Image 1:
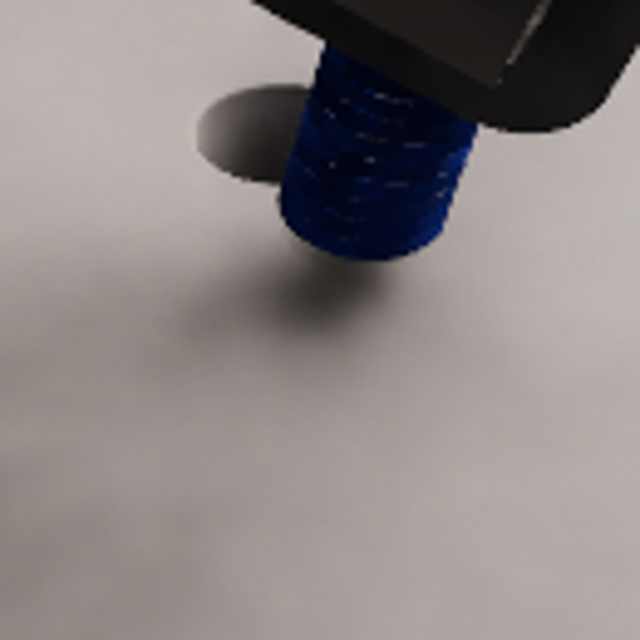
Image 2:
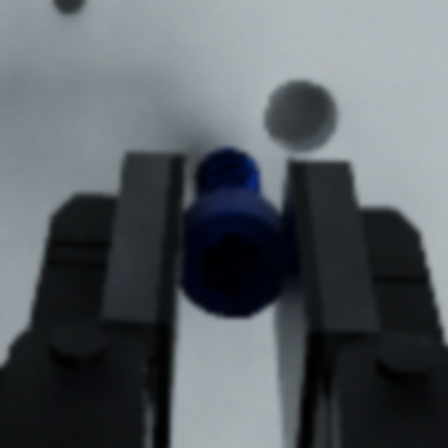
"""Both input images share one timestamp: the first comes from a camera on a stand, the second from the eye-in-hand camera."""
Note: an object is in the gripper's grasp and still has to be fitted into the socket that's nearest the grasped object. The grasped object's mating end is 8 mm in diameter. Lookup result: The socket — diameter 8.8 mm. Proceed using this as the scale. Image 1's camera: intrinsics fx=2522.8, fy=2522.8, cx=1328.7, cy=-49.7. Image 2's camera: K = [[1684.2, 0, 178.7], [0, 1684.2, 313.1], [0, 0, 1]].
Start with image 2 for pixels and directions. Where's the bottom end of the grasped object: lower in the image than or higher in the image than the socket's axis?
lower

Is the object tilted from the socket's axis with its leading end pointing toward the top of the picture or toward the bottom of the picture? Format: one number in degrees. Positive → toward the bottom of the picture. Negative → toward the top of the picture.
-10

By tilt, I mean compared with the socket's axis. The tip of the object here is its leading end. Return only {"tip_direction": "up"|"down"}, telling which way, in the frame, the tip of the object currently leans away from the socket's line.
{"tip_direction": "up"}
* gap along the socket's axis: 3.3 mm
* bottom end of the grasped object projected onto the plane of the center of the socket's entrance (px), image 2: [226, 174]
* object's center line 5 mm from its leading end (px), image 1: [385, 138]
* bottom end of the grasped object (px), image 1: [361, 212]
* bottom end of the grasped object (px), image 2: [227, 178]
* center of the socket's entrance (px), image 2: [300, 116]
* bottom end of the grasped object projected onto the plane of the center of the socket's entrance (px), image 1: [356, 264]
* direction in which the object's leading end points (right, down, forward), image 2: [0.00, -0.41, 0.91]
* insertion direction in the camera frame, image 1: [-0.25, 0.84, 0.48]

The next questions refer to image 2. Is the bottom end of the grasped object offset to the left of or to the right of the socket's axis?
left
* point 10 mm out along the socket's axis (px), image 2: [308, 127]
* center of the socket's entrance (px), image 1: [285, 132]

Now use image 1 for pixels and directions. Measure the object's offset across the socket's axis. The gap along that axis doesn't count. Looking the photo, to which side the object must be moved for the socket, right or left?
Left

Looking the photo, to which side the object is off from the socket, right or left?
Right
